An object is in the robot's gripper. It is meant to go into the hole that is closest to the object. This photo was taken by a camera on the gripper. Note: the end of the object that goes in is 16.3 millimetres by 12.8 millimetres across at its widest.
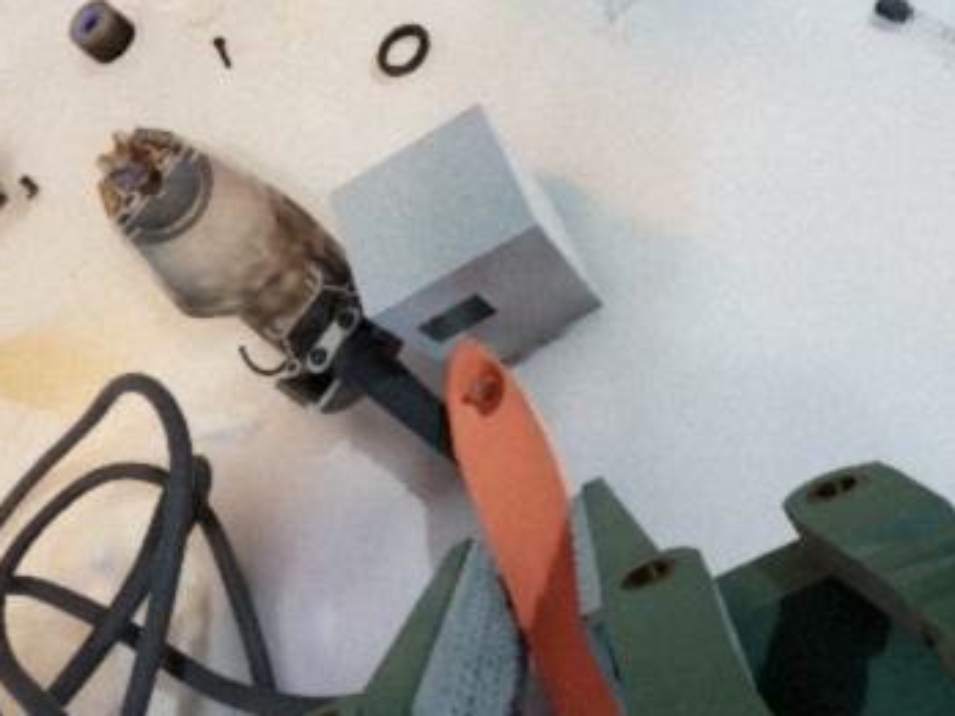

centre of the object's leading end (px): [471, 352]
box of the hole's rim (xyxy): [414, 293, 498, 344]
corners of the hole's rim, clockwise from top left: [414, 327], [476, 293], [498, 312], [439, 344]
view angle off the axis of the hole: 63.3°
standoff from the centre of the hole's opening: 8 mm
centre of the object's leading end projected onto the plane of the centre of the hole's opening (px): [461, 325]
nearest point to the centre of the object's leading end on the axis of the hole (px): [467, 346]

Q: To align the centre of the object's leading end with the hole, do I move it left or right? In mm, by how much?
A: 0 mm

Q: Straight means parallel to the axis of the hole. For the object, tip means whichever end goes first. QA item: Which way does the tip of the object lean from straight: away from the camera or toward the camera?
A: The tip leans 13.2° away from the camera.

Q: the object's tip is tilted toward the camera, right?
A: no

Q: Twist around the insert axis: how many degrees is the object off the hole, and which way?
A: 7.7°, clockwise

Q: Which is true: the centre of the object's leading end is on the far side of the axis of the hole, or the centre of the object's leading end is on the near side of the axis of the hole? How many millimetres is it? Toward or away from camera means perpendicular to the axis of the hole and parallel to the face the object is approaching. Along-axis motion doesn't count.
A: 4 mm to the far side

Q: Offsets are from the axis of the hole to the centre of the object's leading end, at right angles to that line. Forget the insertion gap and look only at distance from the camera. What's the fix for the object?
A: Move it toward the camera.
